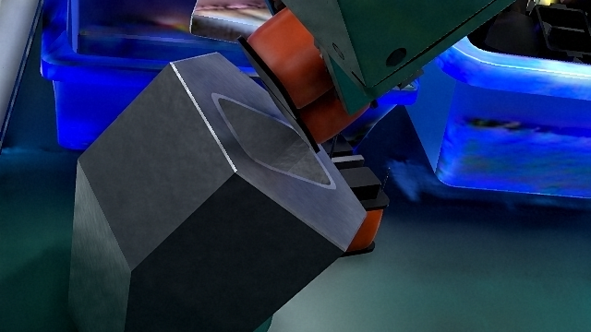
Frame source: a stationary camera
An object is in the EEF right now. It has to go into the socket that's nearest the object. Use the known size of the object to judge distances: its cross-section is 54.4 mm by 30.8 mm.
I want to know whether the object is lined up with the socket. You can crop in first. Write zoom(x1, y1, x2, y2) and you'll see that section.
zoom(70, 0, 380, 310)
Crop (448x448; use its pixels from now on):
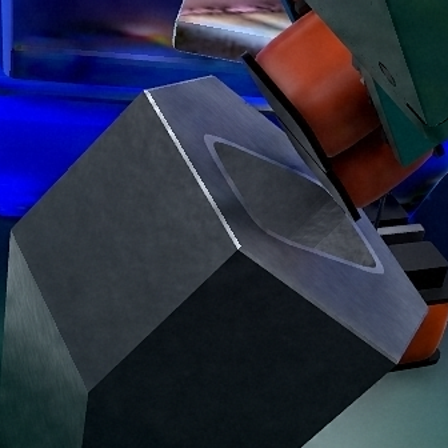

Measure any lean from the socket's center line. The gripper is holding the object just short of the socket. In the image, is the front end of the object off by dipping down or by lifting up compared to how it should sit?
up

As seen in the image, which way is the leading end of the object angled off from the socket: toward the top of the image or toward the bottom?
top
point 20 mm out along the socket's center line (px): (354, 154)
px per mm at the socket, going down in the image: 4.0

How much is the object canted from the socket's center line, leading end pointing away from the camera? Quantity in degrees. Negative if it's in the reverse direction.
-20

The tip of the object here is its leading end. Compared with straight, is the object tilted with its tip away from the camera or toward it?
It's tilted with its tip toward the camera.
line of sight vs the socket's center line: 73 degrees
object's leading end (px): (299, 143)
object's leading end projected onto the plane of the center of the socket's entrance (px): (265, 176)

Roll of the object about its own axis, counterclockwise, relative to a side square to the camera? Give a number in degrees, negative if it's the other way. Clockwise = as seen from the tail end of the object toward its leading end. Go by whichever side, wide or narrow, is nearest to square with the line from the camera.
-34
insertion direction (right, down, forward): [-0.70, 0.65, 0.30]
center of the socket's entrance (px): (298, 207)
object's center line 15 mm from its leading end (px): (348, 107)
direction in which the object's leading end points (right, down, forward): [-0.80, 0.60, -0.04]
